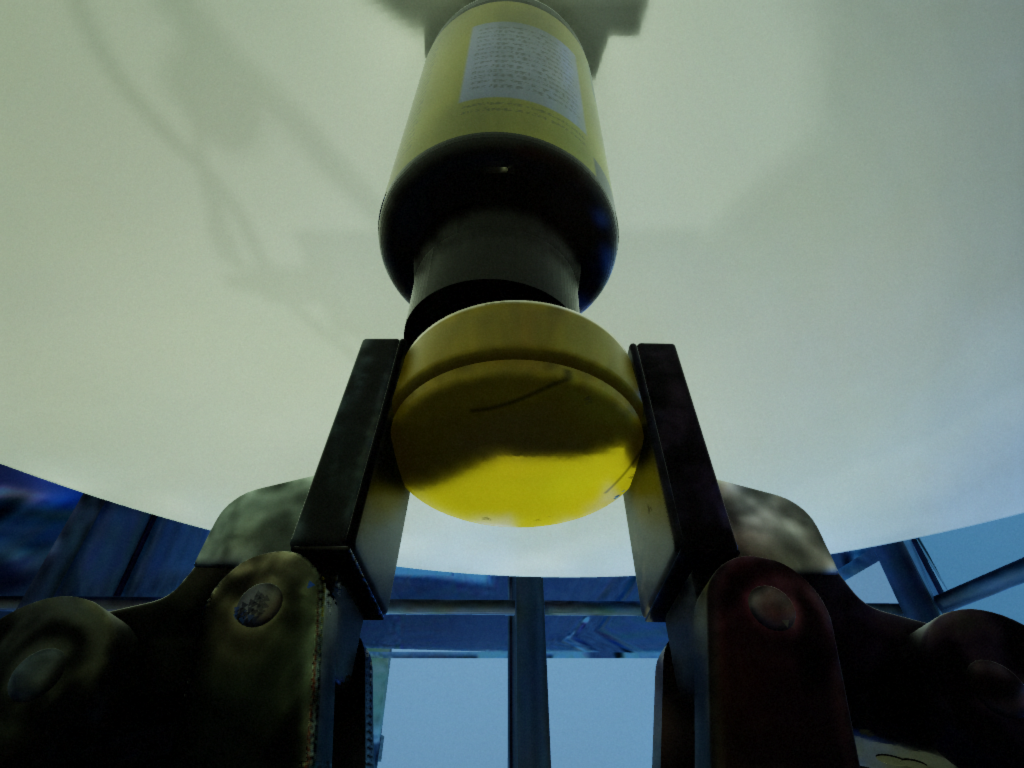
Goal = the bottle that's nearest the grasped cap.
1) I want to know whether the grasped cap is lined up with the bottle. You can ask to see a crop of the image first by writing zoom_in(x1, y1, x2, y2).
zoom_in(280, 210, 650, 580)
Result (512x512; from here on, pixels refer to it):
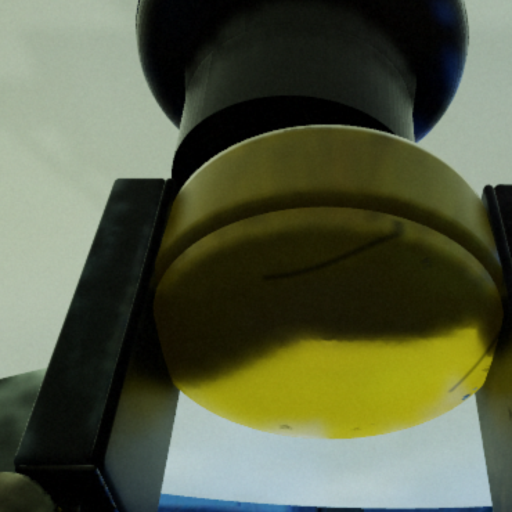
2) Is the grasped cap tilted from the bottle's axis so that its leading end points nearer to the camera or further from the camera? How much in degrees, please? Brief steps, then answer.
Leading end at x=327, y=256
10 mm back along its center line: x=327, y=319
If it were straight, that would be at x=327, y=325
The difference has a component of 5.4 px nearer to the camera
At about 4.52 px/mm, that's 5.4 / 4.52 = 1.2 mm
Its tail end leans asin(1.2 / 10) = 7° that way, so its leading end points further from the camera
=> 7° further
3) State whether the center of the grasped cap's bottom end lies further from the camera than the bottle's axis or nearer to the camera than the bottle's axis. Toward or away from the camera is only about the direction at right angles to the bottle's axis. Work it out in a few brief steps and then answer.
Leading end at x=327, y=256, bottle at x=295, y=190
Gap along the axis ≈ 8.6 mm
Pushed straight on, it lands at x=328, y=203
Its miss has a component of 12.2 px further from the camera
Scale that way ≈ 5.06 px/mm
Offset = 12.2 / 5.06 = 2.4 mm
=> Further
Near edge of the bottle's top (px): x=295, y=94
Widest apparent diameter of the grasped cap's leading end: 326 px
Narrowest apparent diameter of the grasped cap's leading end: 225 px
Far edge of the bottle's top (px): x=295, y=263
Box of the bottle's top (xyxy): [171, 94, 417, 262]
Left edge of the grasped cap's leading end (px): x=166, y=251
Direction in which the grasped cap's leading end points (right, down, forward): [0.02, -0.71, 0.70]
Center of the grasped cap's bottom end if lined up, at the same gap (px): x=293, y=243
